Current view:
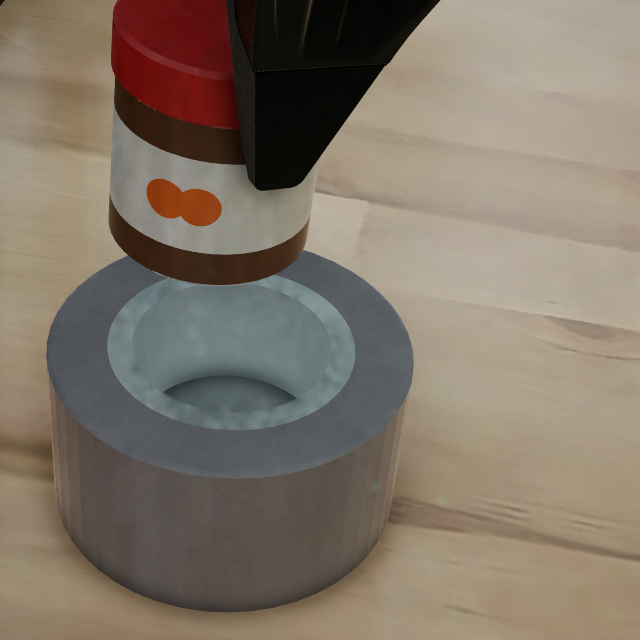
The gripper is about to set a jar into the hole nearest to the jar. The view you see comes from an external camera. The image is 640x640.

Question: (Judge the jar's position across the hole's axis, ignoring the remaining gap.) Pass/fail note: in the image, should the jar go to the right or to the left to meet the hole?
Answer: To the right
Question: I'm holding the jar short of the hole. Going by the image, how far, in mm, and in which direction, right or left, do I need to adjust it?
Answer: 6.6 mm, right
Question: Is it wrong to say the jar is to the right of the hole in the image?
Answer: Yes
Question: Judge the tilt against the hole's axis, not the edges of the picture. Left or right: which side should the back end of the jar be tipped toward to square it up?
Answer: Left
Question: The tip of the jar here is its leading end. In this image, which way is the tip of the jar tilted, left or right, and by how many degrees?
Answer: Left, 3 degrees
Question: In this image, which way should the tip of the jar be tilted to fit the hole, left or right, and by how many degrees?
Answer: Right, 3 degrees
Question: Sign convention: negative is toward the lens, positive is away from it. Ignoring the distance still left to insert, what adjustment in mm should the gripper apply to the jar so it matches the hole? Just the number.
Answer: -2.1
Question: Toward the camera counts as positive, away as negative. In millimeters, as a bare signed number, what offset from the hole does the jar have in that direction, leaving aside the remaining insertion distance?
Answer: -2.1
